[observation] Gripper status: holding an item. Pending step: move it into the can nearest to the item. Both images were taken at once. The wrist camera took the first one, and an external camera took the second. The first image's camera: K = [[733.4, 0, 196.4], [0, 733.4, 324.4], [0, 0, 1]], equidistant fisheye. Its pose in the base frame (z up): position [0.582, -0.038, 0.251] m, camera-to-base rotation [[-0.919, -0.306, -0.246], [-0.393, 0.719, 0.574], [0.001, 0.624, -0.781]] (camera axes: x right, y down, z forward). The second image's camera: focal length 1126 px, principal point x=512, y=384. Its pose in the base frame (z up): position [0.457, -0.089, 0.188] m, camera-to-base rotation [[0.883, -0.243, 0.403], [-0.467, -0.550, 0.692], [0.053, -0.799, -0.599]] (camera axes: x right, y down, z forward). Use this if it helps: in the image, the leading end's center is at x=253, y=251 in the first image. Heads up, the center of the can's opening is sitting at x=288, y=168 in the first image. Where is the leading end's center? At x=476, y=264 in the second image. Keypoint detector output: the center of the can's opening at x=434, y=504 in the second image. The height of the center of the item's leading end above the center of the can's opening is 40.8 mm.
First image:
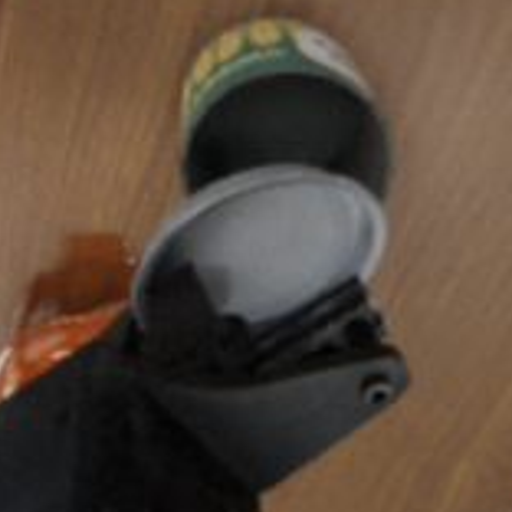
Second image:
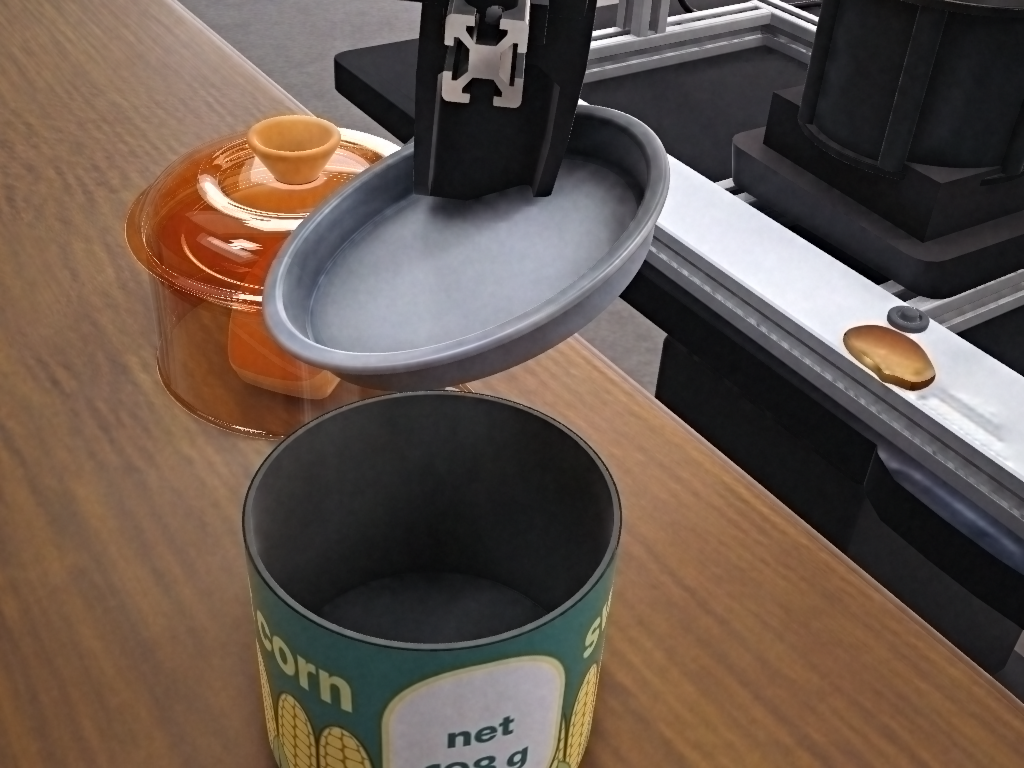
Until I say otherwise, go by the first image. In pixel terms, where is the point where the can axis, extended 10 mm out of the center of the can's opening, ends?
x=292, y=183
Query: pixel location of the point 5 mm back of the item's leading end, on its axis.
x=259, y=266
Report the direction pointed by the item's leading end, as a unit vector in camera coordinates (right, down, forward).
[-0.28, -0.78, 0.55]
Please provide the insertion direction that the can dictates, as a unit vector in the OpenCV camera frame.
[0.00, -0.62, 0.78]
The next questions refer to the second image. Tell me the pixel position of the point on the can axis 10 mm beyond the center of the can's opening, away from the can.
x=435, y=460
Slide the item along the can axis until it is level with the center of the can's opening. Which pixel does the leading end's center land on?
x=468, y=458
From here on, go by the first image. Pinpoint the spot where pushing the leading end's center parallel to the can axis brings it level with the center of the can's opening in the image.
x=244, y=178
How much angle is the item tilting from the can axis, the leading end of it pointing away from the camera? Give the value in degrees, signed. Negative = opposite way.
-19.1
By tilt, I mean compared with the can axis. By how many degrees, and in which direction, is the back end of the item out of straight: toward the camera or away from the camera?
19.1°, away from the camera
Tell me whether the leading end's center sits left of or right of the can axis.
Left
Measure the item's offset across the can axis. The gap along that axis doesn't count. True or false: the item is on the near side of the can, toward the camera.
False
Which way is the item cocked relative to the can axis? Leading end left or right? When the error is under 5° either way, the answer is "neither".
Left
